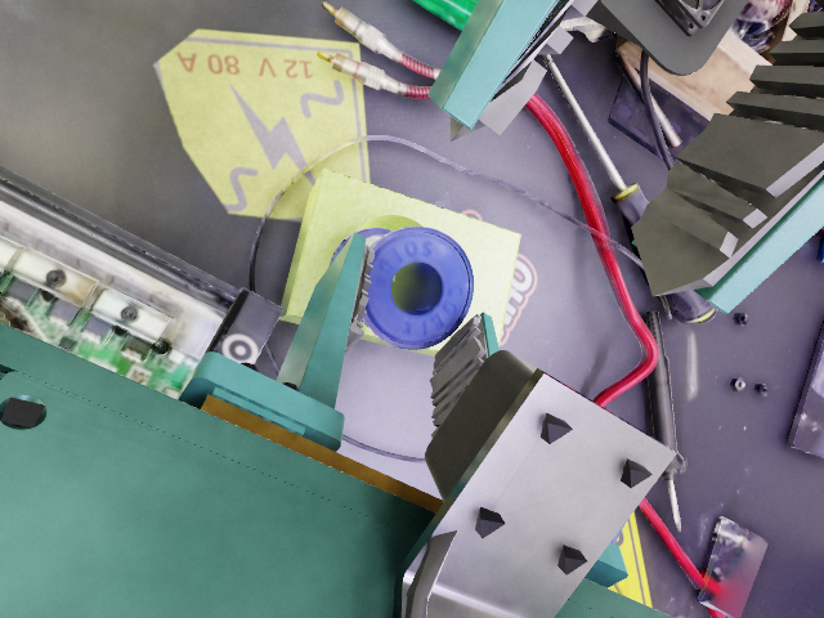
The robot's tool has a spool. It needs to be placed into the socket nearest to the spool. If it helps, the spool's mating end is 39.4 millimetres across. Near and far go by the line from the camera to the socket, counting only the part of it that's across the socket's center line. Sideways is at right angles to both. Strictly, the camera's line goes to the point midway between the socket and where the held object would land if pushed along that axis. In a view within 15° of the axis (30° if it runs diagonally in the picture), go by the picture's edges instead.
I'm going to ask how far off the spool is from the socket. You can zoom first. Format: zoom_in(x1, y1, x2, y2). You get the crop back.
zoom_in(220, 170, 450, 400)
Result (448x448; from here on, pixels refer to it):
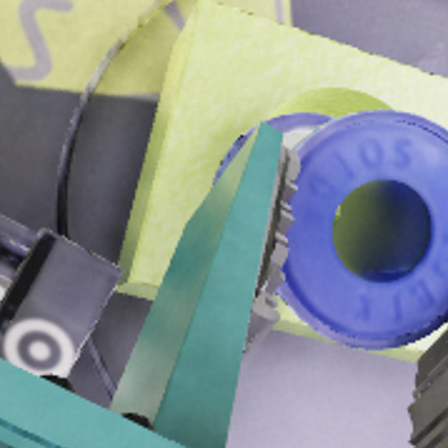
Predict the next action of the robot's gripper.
Tilt the spool's rear end 11° toward the top of the picture and 6° further from the camera, pivoting on its leading end. Move the spool 1 mm toward the top of the picture and 13 mm further from the camera. Then slide it straight in.
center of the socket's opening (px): (341, 180)
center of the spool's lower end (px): (302, 204)
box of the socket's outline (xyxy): [247, 87, 429, 275]
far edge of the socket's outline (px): (420, 143)
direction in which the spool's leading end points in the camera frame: [-0.31, -0.15, 0.94]
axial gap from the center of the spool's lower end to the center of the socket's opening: 9 mm
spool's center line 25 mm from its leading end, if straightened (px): (337, 189)
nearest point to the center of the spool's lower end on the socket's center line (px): (352, 174)
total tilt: 12°
